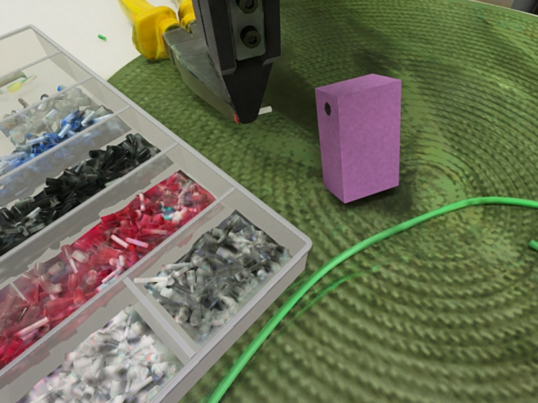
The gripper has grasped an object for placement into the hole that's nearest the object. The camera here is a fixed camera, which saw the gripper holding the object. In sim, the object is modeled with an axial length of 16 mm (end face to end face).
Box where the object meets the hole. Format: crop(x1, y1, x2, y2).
crop(200, 40, 370, 210)
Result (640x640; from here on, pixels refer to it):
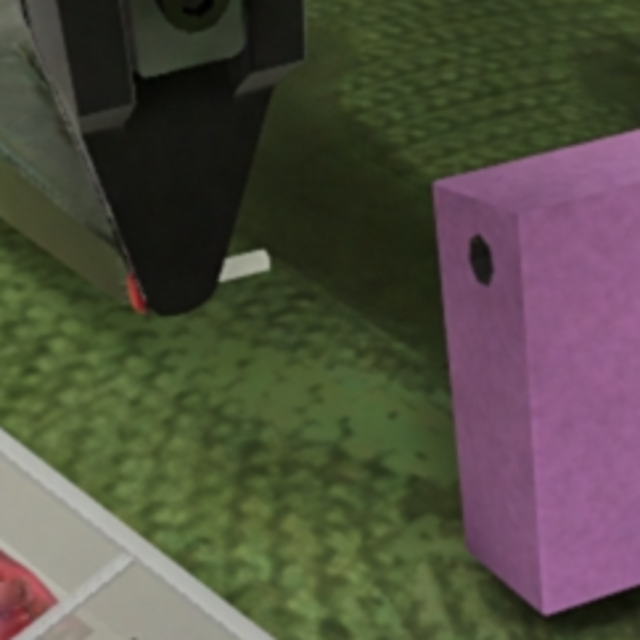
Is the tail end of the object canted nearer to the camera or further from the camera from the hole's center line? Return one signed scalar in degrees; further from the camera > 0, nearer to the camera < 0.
-1
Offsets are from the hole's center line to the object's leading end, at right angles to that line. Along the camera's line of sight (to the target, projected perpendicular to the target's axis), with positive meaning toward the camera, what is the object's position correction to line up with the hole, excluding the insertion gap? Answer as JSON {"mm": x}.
{"mm": 12.3}
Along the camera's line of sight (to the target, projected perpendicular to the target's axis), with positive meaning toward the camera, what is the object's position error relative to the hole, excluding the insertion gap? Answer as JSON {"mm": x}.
{"mm": -12.3}
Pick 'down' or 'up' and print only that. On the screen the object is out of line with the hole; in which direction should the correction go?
down
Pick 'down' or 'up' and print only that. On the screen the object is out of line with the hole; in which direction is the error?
up
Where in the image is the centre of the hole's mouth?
(481, 260)
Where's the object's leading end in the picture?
(267, 259)
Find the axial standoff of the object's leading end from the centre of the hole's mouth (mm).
18.9 mm
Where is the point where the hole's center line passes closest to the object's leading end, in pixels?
(314, 304)
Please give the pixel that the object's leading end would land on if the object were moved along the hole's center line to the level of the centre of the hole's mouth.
(423, 219)
